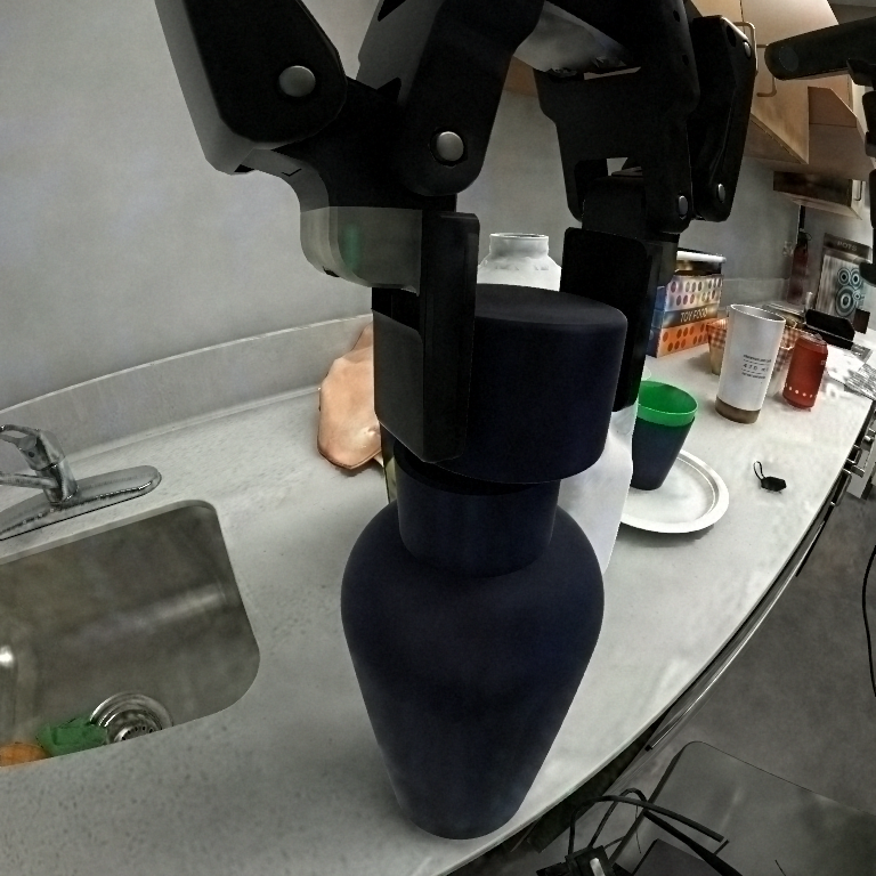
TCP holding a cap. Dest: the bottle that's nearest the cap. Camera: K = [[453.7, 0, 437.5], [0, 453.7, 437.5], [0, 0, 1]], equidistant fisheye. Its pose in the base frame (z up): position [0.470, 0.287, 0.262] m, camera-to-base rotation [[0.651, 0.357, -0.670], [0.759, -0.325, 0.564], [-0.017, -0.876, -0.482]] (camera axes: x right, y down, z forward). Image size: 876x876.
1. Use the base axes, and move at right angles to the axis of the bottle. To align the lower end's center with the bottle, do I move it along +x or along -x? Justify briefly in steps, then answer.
Move right ≈ -4.9 mm, along [0.74, 0.67, 0.00]
Move to the far side ≈ 0.0 mm, along [-0.67, 0.74, 0.00]
x: -4.9 × 0.74 + 0.0 × -0.67 = -3.6 mm
=> -x
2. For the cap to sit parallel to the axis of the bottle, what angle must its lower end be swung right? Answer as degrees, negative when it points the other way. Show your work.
Lower end at (503, 430)
20 mm back along its center line: (512, 336)
If it were straight, that would be at (507, 337)
The difference has a component of 5.0 px right
At about 5.23 px/mm, that's 5.0 / 5.23 = 1.0 mm
Its upper end leans asin(1.0 / 20) = 3° that way, so its lower end points left
=> 3
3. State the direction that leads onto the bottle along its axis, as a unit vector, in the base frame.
[0.00, 0.00, -1.00]
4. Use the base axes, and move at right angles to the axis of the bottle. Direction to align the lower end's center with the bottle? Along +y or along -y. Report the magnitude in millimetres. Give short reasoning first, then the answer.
Move right ≈ -4.9 mm, along [0.74, 0.67, 0.00]
Move to the far side ≈ 0.0 mm, along [-0.67, 0.74, 0.00]
y: -4.9 × 0.67 + 0.0 × 0.74 = -3.3 mm
=> -y, 3.3 mm
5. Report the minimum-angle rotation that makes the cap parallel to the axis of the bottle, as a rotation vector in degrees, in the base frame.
[3, -1, 0]
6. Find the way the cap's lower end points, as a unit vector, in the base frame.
[-0.01, -0.06, -1.00]
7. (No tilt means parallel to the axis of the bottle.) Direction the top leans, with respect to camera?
Away from the camera.
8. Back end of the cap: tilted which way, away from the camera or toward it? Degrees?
Away from the camera, 2°
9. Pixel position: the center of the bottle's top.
(479, 445)
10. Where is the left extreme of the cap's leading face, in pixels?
(402, 421)
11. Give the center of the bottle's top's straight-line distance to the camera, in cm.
9.6 cm
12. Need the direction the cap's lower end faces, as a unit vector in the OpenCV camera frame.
[-0.03, 0.89, 0.46]
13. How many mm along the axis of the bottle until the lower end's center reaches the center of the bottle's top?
3.8 mm
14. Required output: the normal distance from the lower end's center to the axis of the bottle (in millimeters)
4.9 mm
